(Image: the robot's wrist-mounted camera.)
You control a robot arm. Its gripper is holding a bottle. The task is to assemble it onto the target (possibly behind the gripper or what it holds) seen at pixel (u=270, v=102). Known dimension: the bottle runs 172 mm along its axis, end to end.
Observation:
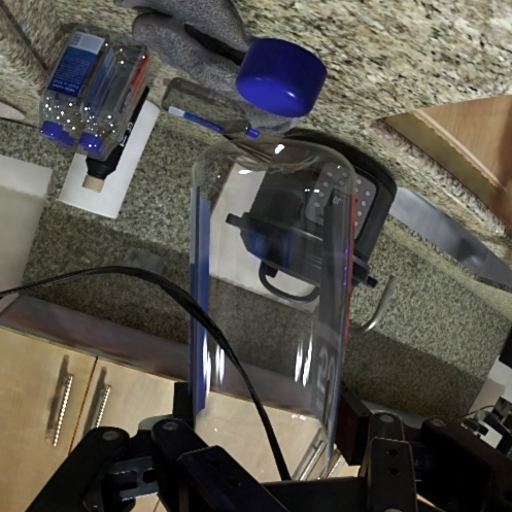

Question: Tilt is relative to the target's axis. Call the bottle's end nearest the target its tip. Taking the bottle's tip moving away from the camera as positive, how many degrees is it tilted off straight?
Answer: 2°
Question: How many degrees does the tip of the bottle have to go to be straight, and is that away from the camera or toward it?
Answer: 2°, toward the camera
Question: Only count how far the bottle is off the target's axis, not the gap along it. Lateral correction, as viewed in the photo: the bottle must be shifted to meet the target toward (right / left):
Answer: Left
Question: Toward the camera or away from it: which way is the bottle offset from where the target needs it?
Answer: Away
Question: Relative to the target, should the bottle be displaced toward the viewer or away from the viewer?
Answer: Toward the viewer
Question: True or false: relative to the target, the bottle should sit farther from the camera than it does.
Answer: False
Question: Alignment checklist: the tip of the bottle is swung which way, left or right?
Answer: left
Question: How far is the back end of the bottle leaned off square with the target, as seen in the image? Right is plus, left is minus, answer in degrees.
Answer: 21°
